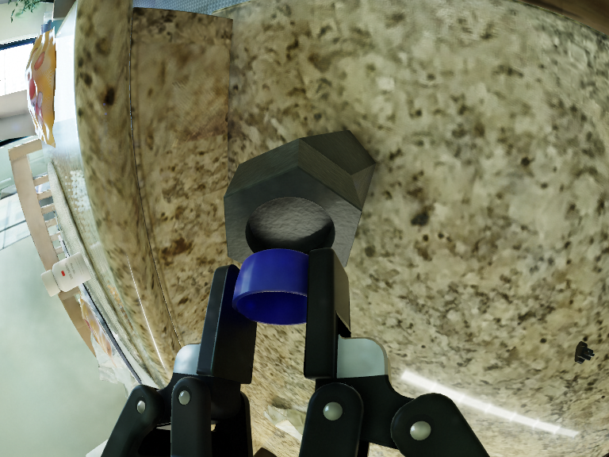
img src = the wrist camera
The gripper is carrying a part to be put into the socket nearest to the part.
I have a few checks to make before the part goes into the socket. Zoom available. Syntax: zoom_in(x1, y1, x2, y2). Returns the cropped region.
zoom_in(200, 170, 380, 350)
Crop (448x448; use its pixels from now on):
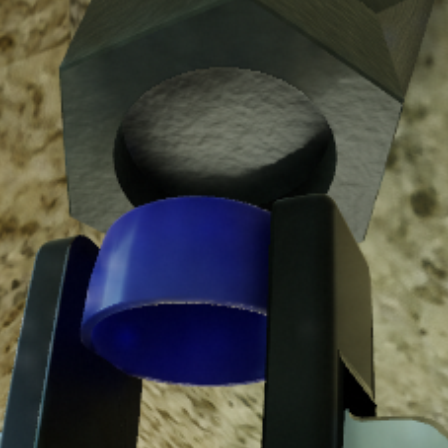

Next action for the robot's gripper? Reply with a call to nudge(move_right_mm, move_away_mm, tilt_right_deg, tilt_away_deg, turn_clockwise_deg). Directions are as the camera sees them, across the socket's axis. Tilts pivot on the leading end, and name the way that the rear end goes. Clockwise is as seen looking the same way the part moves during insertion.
nudge(2.0, -0.3, 0, -15, 0)

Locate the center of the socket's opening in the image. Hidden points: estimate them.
(224, 165)

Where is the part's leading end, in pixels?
(205, 248)

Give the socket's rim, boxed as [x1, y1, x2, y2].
[113, 67, 336, 244]

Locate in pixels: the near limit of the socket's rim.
(232, 67)

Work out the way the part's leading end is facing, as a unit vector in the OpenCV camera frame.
[0.02, -0.79, 0.62]

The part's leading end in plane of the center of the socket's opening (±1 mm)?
no

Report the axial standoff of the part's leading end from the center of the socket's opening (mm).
17.9

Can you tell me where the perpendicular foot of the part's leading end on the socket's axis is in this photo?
(219, 247)

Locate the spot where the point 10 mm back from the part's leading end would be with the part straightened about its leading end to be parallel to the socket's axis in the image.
(200, 304)

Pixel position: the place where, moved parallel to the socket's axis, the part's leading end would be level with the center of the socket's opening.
(211, 165)
